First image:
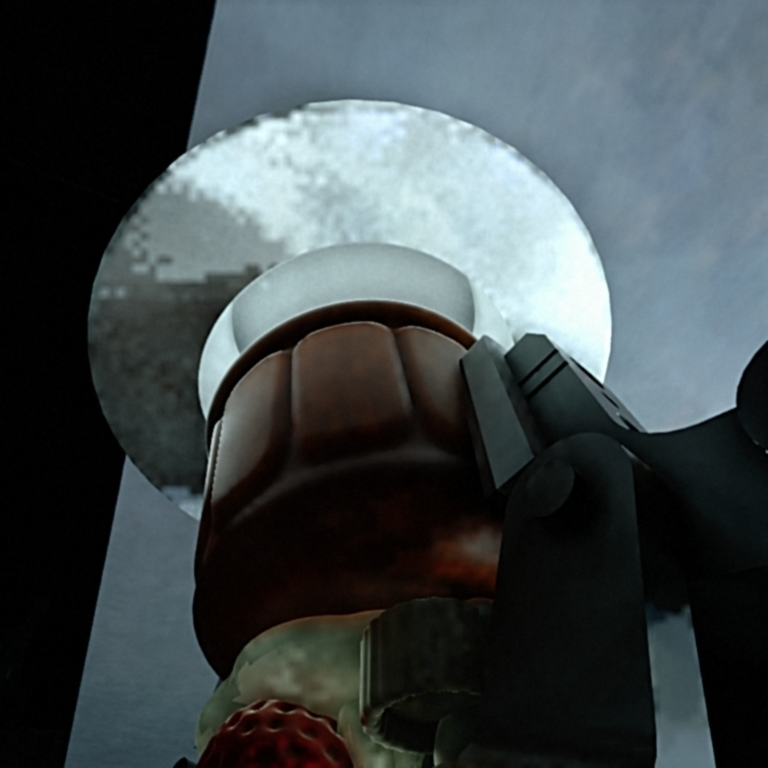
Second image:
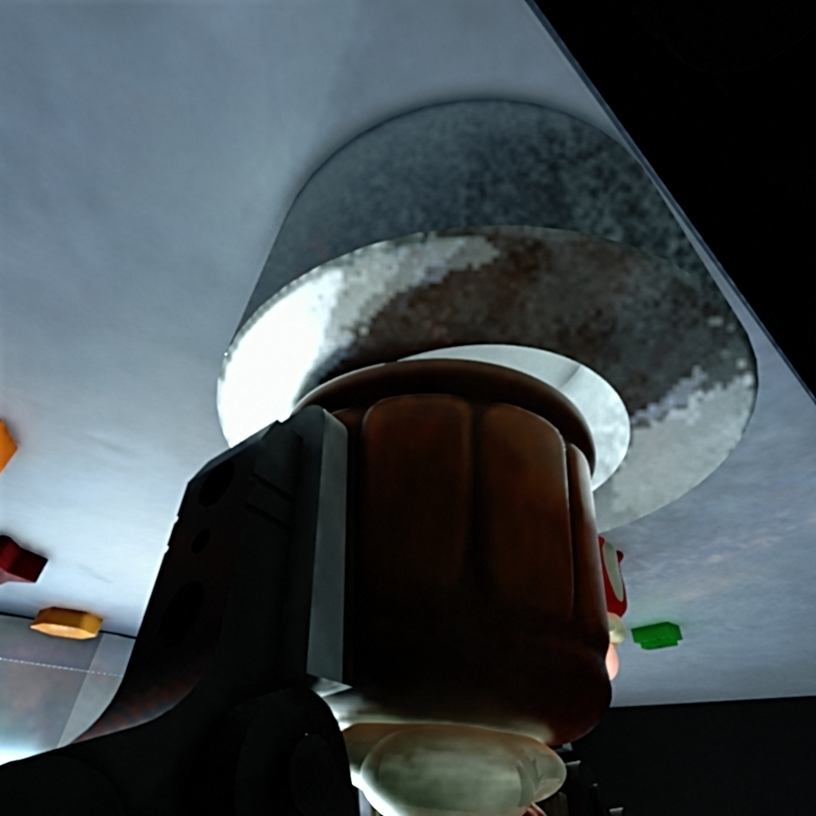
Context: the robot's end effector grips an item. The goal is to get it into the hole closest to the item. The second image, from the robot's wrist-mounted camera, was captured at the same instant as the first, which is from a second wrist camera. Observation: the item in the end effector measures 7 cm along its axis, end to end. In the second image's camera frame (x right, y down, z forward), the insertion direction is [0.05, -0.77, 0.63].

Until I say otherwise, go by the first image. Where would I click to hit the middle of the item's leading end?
(364, 432)
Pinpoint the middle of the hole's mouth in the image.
(363, 397)
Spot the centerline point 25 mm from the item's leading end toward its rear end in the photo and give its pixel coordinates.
(377, 522)
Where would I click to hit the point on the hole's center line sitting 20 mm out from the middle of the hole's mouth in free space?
(369, 459)
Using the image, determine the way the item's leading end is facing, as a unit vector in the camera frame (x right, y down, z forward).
[-0.13, -0.53, 0.84]
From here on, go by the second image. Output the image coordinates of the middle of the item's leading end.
(437, 458)
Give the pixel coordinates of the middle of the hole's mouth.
(470, 457)
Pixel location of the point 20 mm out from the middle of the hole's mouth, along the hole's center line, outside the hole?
(473, 545)
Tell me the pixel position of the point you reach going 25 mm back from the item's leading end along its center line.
(432, 578)
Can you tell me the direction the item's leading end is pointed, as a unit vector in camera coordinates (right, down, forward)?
[0.07, -0.79, 0.61]
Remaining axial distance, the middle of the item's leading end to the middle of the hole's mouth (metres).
0.002 m
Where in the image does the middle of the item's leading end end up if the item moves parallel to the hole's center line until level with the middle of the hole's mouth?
(437, 450)
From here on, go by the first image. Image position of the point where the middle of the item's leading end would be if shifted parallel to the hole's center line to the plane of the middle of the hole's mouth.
(363, 426)
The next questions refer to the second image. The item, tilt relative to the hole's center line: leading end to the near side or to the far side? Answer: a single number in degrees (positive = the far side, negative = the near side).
-2
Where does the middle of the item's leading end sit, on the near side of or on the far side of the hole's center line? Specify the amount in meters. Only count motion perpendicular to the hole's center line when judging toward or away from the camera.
Near side, 0.003 m
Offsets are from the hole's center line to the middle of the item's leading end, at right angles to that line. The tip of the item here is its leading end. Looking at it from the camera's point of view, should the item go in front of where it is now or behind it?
behind
